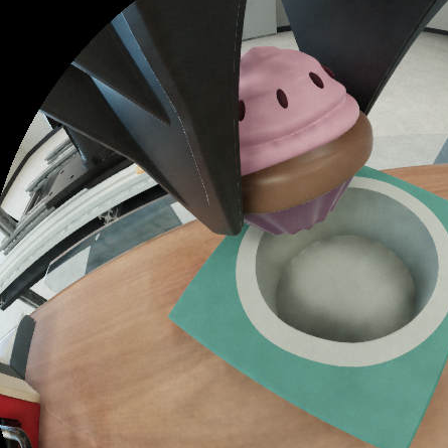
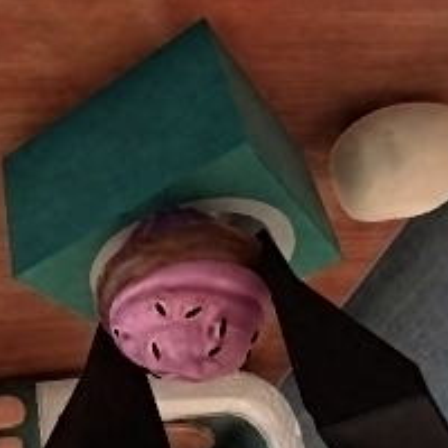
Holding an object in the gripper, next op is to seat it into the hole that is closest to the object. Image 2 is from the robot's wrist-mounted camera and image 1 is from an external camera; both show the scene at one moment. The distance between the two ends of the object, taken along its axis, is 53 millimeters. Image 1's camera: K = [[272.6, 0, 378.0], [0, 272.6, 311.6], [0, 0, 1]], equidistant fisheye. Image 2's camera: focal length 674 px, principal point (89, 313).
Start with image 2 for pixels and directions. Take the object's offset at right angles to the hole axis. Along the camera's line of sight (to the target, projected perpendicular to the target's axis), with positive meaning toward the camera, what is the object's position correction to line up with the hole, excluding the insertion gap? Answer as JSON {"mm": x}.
{"mm": -23.3}
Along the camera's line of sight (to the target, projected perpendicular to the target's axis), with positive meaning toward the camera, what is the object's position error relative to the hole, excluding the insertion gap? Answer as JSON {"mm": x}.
{"mm": 23.3}
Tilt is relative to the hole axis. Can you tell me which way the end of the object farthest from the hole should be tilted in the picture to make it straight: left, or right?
Right
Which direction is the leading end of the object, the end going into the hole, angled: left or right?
right
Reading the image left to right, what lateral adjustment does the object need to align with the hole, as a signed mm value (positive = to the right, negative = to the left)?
+3.5 mm
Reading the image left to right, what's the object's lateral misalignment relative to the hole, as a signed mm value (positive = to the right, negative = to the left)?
-3.5 mm
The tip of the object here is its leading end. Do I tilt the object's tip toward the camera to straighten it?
Yes.
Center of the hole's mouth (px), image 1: (347, 251)
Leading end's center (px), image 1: (295, 207)
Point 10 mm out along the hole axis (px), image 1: (348, 231)
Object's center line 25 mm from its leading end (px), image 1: (276, 142)
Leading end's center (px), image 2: (173, 236)
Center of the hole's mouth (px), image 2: (191, 266)
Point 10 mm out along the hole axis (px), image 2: (198, 290)
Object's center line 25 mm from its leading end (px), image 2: (185, 297)
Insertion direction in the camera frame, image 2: [-0.13, -0.85, 0.51]
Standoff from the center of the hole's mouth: 2.7 mm
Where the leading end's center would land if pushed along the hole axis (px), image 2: (171, 229)
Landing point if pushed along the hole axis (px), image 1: (296, 212)
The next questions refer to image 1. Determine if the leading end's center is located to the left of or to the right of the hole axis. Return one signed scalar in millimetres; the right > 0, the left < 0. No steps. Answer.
-15.0
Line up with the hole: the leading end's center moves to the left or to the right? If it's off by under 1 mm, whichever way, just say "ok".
Right
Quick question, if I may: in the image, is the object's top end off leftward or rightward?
It is off 5.9° leftward.
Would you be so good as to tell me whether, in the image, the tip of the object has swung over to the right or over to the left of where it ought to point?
It has swung 5.9° over to the right.
